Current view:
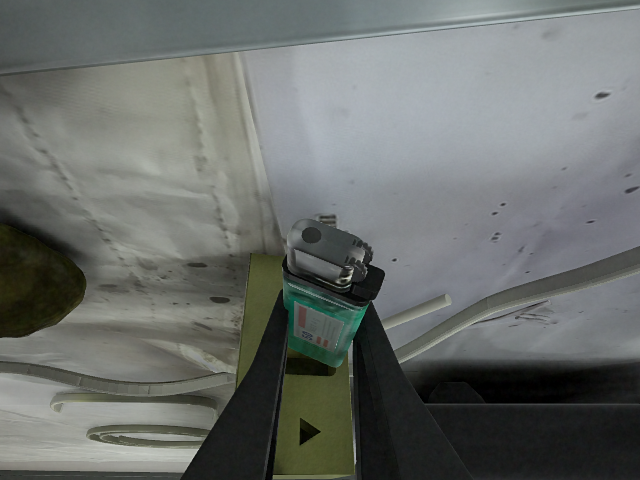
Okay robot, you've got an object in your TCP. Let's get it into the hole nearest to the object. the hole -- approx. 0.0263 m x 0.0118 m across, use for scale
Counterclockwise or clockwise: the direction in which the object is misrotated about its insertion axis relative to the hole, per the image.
clockwise
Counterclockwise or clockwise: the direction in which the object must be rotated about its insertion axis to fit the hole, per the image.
counterclockwise
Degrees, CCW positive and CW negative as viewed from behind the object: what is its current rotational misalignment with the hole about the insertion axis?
-23°
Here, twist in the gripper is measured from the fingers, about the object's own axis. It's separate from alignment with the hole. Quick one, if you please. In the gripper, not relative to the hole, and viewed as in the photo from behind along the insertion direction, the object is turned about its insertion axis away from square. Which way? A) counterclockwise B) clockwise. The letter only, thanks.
B
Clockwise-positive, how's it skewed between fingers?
+22°
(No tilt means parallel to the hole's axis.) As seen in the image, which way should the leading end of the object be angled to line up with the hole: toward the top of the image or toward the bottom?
bottom
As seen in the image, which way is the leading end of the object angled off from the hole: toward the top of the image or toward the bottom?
top
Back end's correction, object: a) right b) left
a
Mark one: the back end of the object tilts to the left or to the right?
left
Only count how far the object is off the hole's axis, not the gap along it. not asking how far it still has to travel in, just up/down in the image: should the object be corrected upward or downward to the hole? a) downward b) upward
a
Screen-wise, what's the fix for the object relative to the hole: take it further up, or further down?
Take it further down on the screen.
